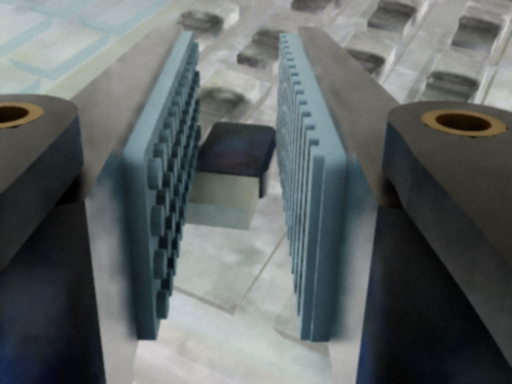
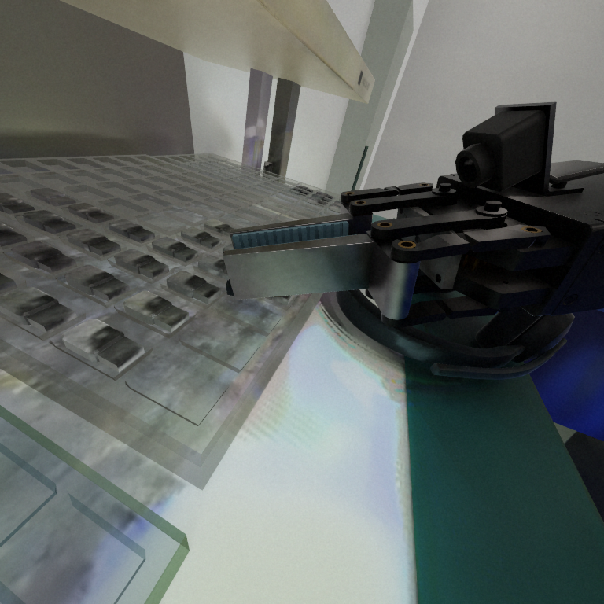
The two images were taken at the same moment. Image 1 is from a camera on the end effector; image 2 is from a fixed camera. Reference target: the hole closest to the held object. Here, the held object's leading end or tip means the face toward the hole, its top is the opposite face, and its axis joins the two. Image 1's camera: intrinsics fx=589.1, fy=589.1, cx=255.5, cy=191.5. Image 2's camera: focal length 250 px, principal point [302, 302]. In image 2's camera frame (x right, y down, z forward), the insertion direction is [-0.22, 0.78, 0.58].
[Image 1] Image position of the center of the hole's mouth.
[232, 232]
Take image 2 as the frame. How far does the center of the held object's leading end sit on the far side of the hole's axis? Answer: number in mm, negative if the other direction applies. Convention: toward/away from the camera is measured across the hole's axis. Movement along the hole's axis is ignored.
0.4
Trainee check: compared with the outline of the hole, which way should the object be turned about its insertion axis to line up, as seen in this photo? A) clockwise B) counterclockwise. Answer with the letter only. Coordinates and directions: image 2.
A
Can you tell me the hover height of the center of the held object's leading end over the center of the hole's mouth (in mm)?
13.9
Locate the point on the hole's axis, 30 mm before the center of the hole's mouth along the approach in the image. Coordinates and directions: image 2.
[256, 264]
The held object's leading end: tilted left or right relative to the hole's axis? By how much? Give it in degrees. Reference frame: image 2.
10° right
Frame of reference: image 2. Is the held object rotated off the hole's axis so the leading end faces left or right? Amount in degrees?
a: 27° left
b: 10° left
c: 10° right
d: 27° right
c
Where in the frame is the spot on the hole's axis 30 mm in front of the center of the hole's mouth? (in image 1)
[227, 114]
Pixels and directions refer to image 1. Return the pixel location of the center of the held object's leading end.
[231, 188]
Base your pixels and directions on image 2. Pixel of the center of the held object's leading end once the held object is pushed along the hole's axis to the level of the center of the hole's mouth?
[253, 310]
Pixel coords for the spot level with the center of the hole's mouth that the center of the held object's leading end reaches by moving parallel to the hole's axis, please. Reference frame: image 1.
[234, 238]
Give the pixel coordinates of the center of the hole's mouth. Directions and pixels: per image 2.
[250, 310]
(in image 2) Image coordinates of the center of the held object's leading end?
[256, 291]
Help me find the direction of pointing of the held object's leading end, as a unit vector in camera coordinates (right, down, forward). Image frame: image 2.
[-0.05, 0.80, 0.60]
